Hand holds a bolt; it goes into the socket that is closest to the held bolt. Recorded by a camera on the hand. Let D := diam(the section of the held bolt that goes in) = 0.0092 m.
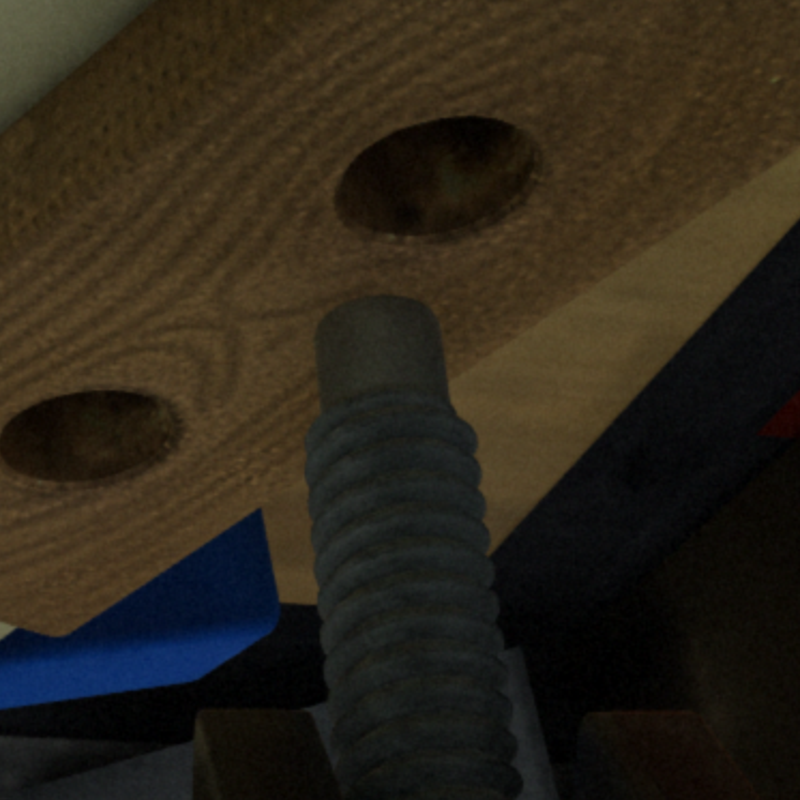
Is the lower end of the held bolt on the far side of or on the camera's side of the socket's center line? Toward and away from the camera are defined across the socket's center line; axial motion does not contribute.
far side

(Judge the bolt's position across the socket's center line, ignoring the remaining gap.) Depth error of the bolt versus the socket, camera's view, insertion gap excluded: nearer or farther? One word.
farther
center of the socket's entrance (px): (438,182)
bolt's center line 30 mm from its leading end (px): (422,731)
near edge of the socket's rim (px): (426,125)
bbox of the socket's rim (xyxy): [340, 120, 536, 241]
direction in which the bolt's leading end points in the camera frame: [-0.01, -0.85, 0.53]
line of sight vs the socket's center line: 55°

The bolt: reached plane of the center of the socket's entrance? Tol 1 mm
no
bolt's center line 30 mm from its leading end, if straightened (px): (468,728)
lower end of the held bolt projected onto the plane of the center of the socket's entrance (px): (354,232)
